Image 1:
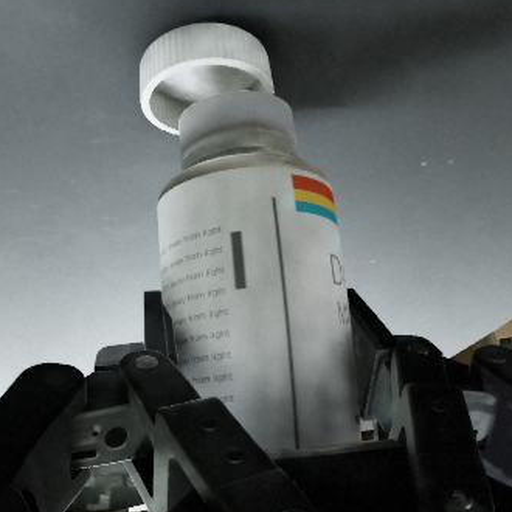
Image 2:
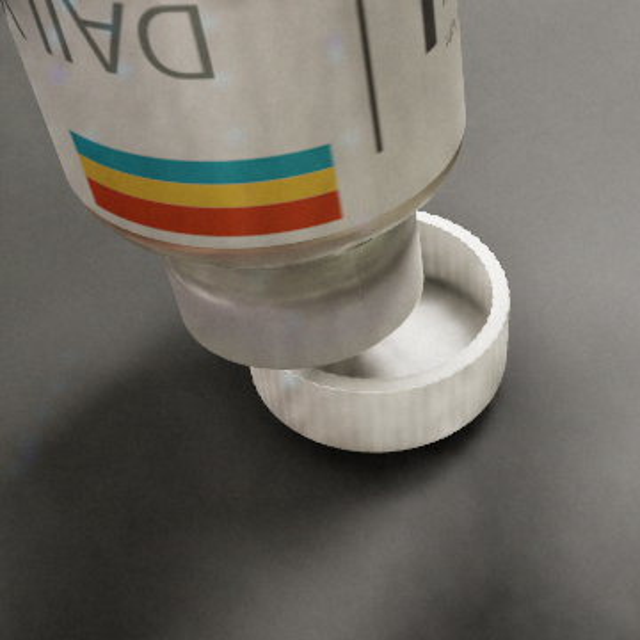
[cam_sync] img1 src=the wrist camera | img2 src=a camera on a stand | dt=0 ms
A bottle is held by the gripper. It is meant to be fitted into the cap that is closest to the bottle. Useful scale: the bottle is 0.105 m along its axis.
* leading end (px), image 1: (235, 121)
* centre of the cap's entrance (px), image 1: (207, 101)
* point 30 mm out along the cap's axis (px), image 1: (216, 191)
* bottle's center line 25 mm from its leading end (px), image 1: (244, 197)
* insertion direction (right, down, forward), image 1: [-0.03, -0.91, 0.41]
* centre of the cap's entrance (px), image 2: (376, 291)
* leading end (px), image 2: (302, 284)
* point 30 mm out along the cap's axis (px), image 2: (365, 122)
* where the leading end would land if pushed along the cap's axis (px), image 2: (304, 300)
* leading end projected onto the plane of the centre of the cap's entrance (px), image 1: (234, 112)

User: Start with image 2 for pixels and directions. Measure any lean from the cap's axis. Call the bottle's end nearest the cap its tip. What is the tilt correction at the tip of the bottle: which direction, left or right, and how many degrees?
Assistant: Left, 4°

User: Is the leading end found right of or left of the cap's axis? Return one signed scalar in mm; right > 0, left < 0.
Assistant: -10.4

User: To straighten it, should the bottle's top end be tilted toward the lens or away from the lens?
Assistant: Toward the lens, 3 degrees.

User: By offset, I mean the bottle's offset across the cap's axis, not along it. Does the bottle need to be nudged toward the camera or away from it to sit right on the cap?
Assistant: Away from it

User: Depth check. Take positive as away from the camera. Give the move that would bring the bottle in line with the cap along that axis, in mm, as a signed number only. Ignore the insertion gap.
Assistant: +0.7
